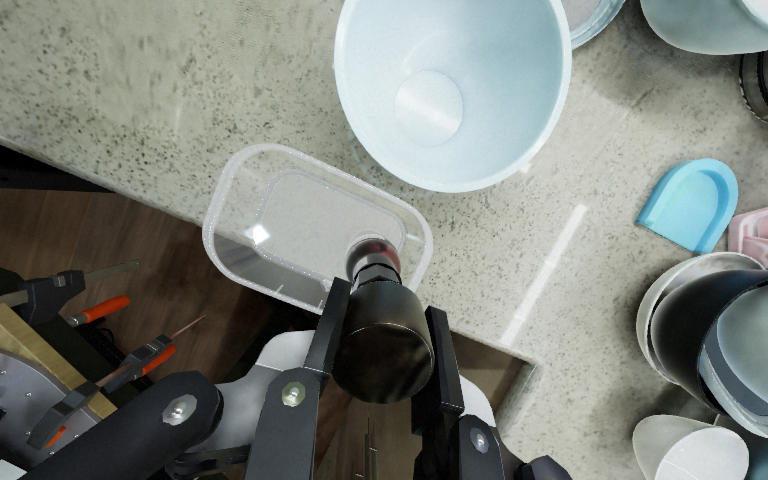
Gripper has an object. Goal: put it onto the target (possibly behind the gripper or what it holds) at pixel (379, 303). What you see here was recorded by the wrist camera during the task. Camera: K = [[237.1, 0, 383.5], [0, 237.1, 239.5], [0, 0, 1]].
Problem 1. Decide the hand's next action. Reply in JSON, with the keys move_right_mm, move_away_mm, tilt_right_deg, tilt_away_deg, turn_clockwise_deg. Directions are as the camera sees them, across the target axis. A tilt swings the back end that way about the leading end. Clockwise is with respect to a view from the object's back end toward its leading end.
{"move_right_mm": -0.4, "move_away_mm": 3.1, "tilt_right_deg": 6, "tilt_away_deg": -10, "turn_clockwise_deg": 0}
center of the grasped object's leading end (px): (382, 316)
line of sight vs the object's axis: 37°
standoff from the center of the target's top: 2.10 cm
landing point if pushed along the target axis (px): (379, 297)
